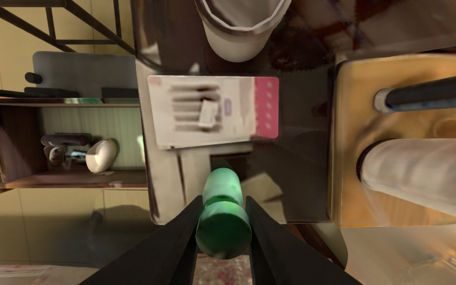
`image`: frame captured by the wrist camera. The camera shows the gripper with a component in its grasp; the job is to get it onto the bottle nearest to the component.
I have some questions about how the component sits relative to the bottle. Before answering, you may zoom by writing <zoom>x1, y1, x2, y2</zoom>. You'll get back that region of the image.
<zoom>170, 170, 270, 270</zoom>
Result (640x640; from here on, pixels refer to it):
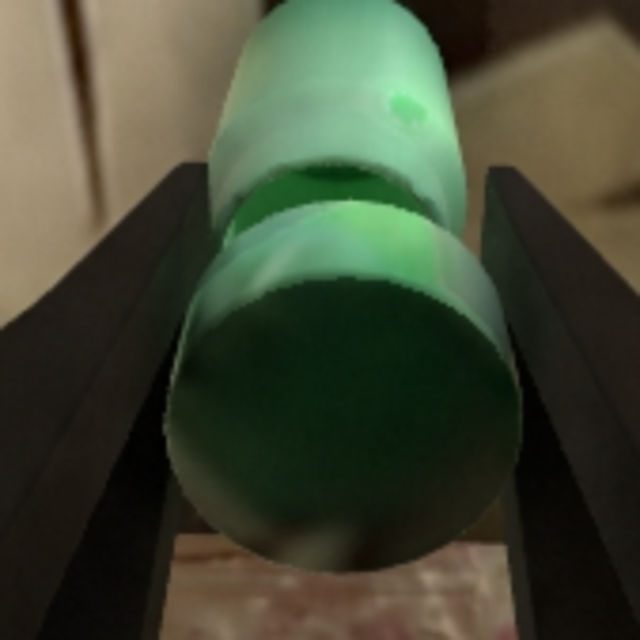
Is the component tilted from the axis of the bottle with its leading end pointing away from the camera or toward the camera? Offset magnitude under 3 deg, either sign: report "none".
toward
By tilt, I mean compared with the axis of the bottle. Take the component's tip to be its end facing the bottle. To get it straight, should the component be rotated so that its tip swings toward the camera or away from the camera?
Away from the camera
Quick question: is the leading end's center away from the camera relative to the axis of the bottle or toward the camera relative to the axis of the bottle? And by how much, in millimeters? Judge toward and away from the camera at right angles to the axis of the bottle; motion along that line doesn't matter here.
away, 1 mm
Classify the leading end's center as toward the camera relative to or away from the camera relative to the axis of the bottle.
away
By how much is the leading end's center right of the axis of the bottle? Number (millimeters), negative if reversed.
2
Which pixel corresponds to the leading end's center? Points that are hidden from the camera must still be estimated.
(345, 339)
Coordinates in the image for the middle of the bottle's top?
(330, 270)
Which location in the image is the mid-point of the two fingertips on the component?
(347, 209)
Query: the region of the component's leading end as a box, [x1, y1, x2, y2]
[185, 197, 504, 471]
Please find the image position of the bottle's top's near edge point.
(334, 152)
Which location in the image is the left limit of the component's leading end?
(183, 336)
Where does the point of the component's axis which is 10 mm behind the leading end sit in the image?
(344, 425)
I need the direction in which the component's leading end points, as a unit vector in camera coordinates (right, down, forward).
[-0.02, -0.23, 0.97]
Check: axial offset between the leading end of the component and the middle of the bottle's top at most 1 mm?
no
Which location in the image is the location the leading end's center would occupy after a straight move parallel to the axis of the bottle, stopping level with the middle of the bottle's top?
(346, 284)
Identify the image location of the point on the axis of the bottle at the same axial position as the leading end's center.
(328, 323)
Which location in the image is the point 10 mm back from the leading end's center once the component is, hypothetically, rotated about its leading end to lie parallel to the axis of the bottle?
(343, 416)
